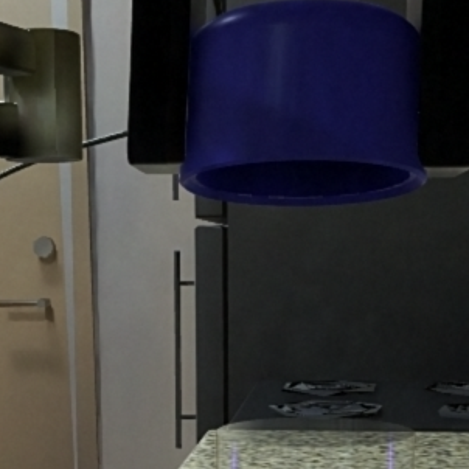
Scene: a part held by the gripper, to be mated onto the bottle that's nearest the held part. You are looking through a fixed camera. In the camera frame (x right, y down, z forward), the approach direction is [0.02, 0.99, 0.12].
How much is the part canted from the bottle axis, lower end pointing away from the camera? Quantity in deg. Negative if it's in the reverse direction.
-8
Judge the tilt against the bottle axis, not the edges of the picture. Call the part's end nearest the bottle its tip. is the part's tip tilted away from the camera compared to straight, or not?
no
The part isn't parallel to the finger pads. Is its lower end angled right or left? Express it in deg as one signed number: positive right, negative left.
1
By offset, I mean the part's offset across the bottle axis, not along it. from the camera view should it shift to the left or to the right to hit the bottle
to the right
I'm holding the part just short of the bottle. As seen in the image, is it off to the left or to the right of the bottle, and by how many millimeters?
To the left, 1.8 mm
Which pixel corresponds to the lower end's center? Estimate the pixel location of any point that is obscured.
[301, 185]
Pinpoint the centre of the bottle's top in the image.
[314, 431]
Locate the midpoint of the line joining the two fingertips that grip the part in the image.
[298, 173]
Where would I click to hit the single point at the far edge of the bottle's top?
[313, 417]
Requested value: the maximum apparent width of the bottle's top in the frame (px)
200 px
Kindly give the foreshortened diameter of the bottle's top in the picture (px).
30 px
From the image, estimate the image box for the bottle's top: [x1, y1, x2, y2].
[215, 417, 415, 447]
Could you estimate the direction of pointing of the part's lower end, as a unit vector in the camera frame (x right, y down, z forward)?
[-0.02, 1.00, -0.01]
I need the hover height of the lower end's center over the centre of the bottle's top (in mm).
31.5 mm
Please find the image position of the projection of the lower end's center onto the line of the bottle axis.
[315, 184]
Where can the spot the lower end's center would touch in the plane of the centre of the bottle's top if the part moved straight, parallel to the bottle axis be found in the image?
[300, 428]
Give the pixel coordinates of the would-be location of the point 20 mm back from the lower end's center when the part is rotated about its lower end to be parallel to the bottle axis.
[301, 24]
